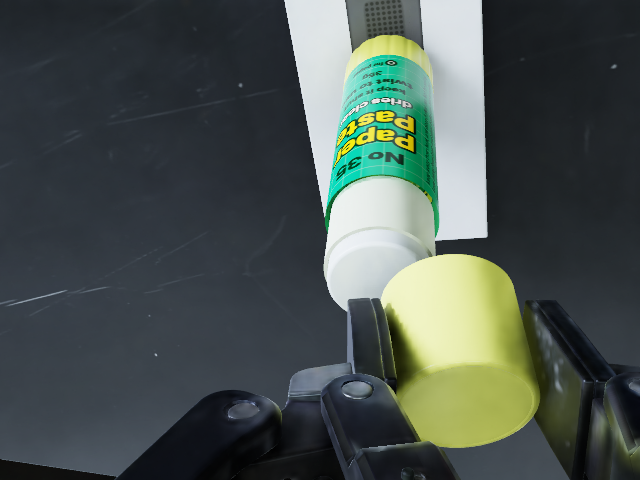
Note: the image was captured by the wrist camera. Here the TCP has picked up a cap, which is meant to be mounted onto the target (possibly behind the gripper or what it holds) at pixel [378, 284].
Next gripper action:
Swing the cap's tail end 5° to the left and 4° nearer to the camera, pivoting on its leading end. Move the cap 15.6 mm to the left. Then push it straight on.
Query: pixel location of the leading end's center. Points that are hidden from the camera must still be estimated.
[447, 301]
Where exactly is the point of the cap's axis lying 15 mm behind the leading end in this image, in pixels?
[455, 353]
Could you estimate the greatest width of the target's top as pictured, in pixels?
106 px
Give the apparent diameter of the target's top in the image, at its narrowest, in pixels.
79 px
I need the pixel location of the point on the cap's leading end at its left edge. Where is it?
[380, 305]
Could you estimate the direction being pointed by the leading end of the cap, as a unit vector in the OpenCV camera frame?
[0.00, -0.67, 0.74]
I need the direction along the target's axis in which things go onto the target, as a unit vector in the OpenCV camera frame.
[0.09, -0.62, 0.78]
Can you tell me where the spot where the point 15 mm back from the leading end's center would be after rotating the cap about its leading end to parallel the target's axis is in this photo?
[449, 350]
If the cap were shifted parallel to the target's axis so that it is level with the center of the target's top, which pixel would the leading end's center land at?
[446, 285]
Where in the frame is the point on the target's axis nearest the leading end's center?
[378, 300]
